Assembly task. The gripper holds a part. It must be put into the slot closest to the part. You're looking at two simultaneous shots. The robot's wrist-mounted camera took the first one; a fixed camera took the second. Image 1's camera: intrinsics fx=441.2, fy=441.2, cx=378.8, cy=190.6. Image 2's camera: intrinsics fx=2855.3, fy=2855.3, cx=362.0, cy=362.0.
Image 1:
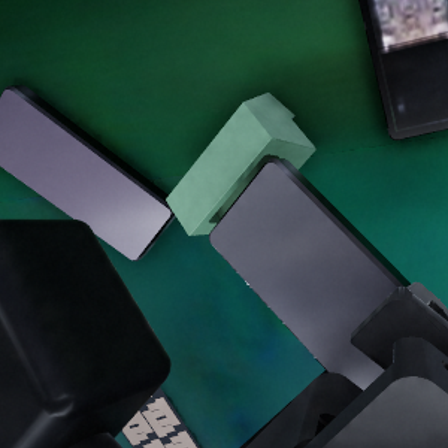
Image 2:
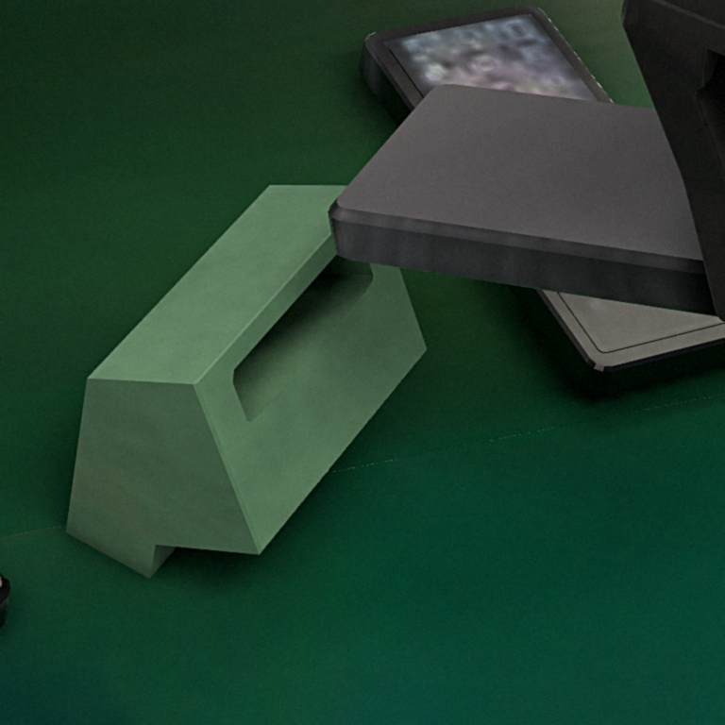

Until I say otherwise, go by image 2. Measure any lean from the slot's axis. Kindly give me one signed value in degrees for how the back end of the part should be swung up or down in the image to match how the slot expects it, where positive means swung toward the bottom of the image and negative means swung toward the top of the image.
-6.6°
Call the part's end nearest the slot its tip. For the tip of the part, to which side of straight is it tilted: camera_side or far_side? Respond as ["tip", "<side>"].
["tip", "camera_side"]
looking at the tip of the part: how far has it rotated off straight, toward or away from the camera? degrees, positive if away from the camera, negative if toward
-7.4°
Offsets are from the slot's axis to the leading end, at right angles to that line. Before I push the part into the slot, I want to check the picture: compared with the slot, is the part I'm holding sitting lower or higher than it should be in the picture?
higher
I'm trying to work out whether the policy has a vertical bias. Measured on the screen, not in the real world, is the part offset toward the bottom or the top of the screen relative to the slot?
Top
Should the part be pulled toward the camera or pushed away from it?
pushed
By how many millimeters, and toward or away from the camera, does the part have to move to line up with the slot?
3.8 mm away from the camera.
